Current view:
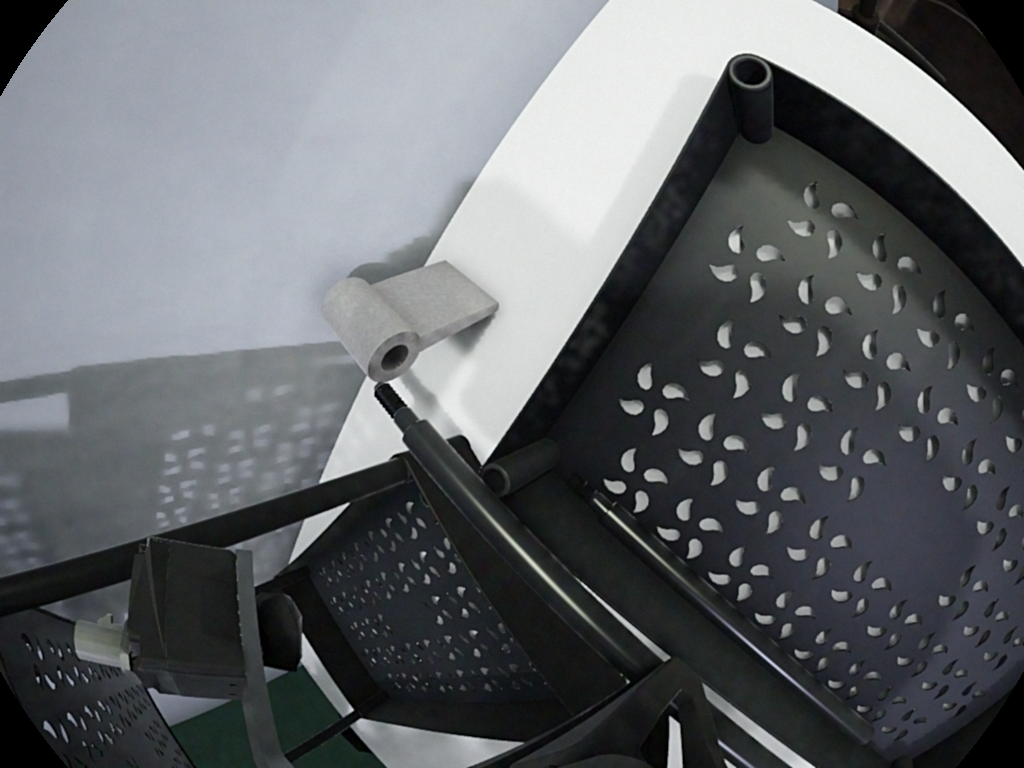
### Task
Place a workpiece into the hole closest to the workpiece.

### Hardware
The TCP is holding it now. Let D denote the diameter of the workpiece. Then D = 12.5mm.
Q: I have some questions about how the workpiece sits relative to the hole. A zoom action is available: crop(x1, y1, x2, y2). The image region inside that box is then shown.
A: crop(280, 300, 450, 470)
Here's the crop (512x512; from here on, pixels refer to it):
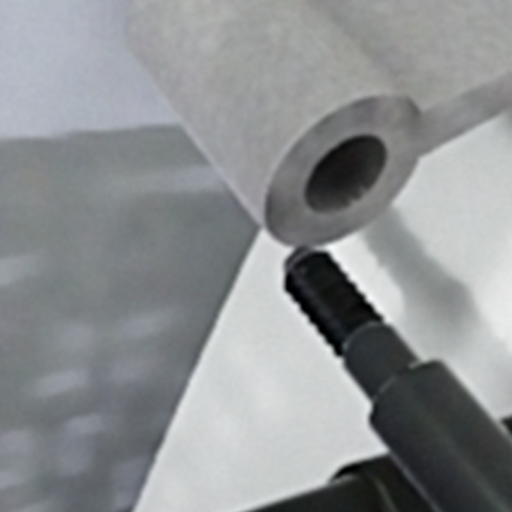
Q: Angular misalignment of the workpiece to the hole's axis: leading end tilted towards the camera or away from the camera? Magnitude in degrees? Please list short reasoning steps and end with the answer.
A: If it were straight, the workpiece would be seen about 56° from end-on
It's seen about 56° from end-on
Its tail end leans 56 - 56 = 0°
Answer: 0°
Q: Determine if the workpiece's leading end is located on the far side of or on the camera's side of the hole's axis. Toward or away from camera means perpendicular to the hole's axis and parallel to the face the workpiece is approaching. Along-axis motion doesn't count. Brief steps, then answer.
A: Leading end at (298, 260), hole at (346, 174)
Gap along the axis ≈ 12.9 mm
Pushed straight in, it lands at (249, 199)
Its miss has a component of 45.3 px towards the camera
Scale that way ≈ 4.19 px/mm
Offset = 45.3 / 4.19 = 10.8 mm
Answer: Camera's side
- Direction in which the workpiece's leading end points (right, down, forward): [-0.67, -0.65, 0.36]
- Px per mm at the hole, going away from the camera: 4.0
